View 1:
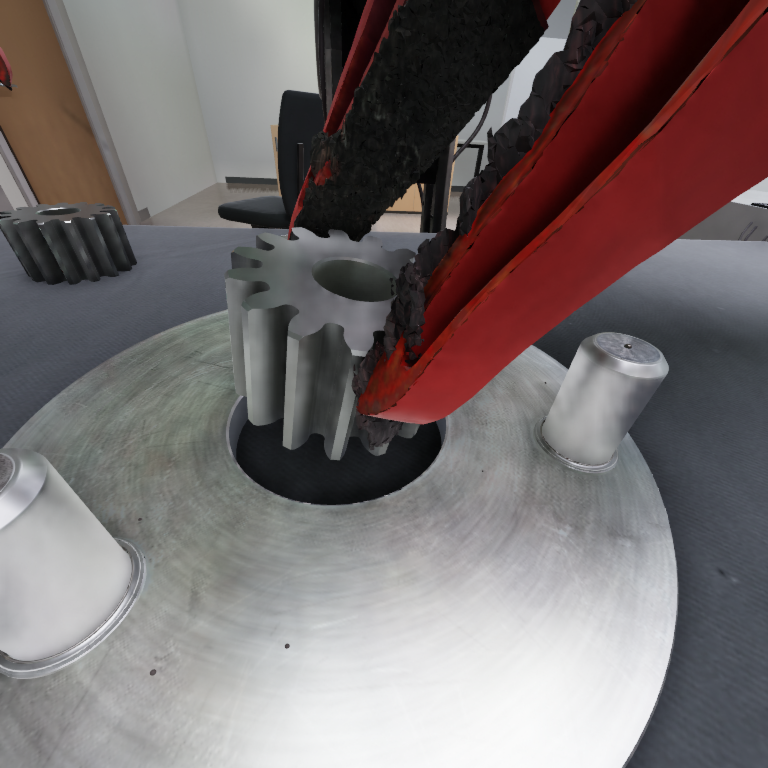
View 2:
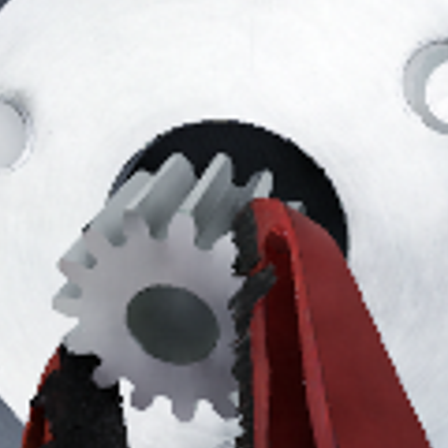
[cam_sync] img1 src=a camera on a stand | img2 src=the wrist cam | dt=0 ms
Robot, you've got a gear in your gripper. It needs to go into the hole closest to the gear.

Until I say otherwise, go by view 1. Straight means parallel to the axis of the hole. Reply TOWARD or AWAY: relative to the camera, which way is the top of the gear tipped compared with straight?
TOWARD

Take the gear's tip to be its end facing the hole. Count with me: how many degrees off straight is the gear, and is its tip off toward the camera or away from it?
7 degrees, away from the camera.

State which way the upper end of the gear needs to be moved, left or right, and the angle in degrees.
Left, 9 degrees

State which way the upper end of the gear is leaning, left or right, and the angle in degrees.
Right, 9 degrees
